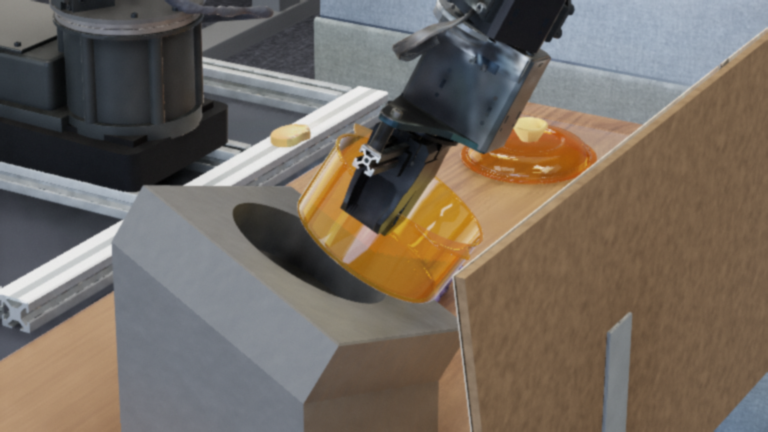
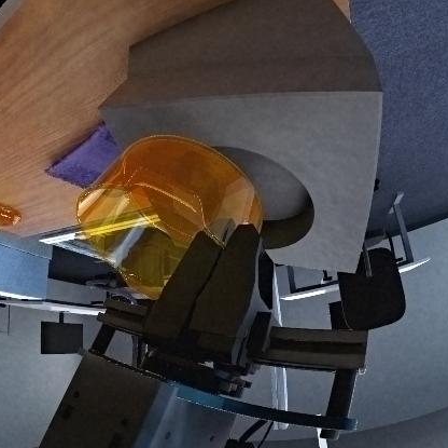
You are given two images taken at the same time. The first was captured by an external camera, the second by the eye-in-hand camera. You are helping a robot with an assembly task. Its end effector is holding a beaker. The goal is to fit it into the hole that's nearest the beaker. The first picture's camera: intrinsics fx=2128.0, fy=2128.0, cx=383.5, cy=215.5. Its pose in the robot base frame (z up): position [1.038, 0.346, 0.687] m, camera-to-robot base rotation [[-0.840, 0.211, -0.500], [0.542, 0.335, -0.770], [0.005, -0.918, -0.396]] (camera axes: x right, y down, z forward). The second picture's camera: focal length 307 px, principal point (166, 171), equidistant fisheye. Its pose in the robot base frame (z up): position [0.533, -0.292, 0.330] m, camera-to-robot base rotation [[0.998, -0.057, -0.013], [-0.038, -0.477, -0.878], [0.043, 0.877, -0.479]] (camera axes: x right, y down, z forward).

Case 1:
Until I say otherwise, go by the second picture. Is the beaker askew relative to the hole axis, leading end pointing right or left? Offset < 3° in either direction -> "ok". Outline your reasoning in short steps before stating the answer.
Leading end at (187, 198)
30 mm back along its center line: (160, 243)
If it were straight, that would be at (162, 246)
The difference has a component of 2.7 px left
At about 2.16 px/mm, that's 2.7 / 2.16 = 1.2 mm
Its rear end leans asin(1.2 / 30) = 2° that way, so its leading end points right
Answer: ok
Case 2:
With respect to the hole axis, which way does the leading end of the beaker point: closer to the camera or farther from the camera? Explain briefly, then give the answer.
If it were straight, the beaker would be seen about 56° from end-on
It's seen about 52° from end-on
Its rear end leans 56 - 52 = 4° closer to the camera, so its leading end points farther from the camera
Answer: Farther
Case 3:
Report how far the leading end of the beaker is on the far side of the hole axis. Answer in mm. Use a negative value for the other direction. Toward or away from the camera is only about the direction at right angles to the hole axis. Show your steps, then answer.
The second picture: leading end at (187, 198), hole at (237, 206)
The first picture: leading end at (365, 251), hole at (309, 252)
Let g be the gap along the axis, d the offset away from the second picture's camera, and s the offset to the right in the second picture
s ≈ -25.7 mm
In the second picture it looks 5.5 mm out along the axis: 0.81 g + 0.59 d + 0.06 s = 5.5
In the first picture it looks 22.6 mm across the axis (right is positive): -0.58 d - 0.81 s = 22.6
Solving: g = 10.9 mm, d = -3.1 mm
Answer: -3.1
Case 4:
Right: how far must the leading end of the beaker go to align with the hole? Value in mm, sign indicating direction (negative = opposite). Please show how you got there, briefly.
Leading end at (187, 198), hole at (237, 206)
Gap along the axis ≈ 10.7 mm
Pushed straight in, it lands at (195, 184)
Its miss has a component of 47.8 px left
Scale that way ≈ 1.86 px/mm
Offset = 47.8 / 1.86 = 25.7 mm
Answer: 25.7
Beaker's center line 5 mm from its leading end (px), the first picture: (371, 243)
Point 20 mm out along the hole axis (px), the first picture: (330, 217)
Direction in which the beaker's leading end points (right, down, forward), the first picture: [-0.56, 0.77, 0.31]
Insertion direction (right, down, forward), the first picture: [-0.50, 0.82, 0.28]
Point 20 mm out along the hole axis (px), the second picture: (226, 236)
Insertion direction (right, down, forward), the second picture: [0.42, -0.69, 0.59]
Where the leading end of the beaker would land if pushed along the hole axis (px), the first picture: (354, 269)
